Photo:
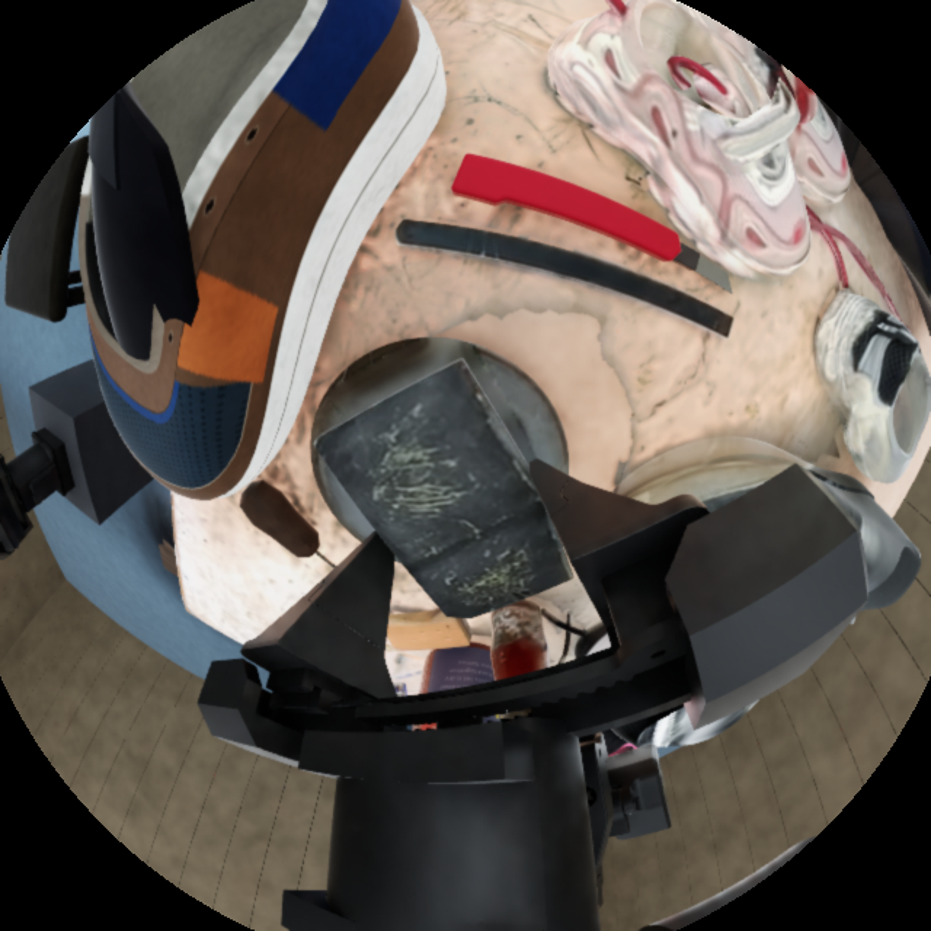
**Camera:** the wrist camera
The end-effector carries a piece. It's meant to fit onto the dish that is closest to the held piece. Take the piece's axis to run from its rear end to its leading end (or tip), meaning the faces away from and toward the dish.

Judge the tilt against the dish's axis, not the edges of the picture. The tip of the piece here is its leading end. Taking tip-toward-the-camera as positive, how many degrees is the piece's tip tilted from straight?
-3 degrees

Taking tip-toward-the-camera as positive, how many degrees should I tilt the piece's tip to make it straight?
3 degrees

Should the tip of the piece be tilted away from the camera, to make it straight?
No

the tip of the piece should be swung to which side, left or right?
left

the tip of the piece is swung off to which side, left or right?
right

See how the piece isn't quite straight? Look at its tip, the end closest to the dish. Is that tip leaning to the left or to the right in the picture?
Right

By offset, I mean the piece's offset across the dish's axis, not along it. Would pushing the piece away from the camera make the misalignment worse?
No

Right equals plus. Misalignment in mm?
13 mm

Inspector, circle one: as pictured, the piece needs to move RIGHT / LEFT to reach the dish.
Left

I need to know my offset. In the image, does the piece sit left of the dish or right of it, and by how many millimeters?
Right of it, 13 mm
